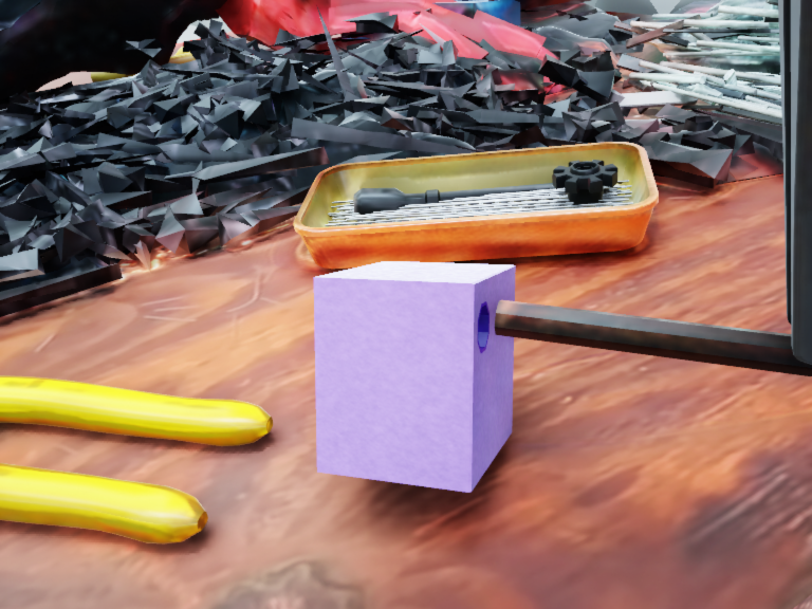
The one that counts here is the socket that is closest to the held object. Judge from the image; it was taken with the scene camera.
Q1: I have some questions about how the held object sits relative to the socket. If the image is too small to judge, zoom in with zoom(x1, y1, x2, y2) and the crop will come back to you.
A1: zoom(450, 190, 670, 410)
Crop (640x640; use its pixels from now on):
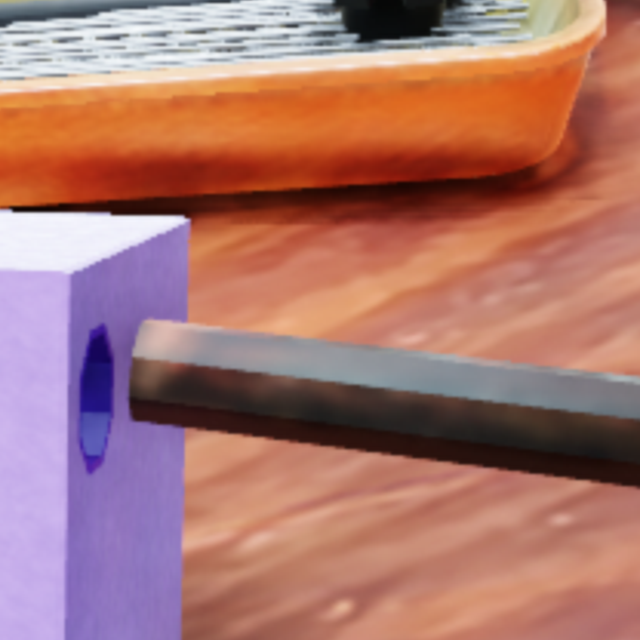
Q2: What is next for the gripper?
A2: Swing the held object's tail end 3.9° toward the top of the picture and 2.0° nearer to the camera, pivoting on its leading end. Move the held object 2.4 mm toward the bottom of the picture and 1.7 mm further from the camera. Then slide it straight in.
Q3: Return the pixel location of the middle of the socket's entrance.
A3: x=96, y=398
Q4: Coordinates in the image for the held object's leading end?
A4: x=139, y=369
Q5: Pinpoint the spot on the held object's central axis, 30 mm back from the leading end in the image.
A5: x=563, y=421
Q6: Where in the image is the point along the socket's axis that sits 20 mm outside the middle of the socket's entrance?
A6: x=368, y=414
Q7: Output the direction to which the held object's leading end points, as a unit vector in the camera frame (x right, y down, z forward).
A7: [-0.95, -0.12, 0.30]
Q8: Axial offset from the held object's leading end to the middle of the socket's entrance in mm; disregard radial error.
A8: 3.5 mm
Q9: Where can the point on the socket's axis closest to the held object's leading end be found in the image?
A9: x=142, y=401
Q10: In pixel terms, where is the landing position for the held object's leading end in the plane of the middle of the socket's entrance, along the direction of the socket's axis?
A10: x=93, y=366
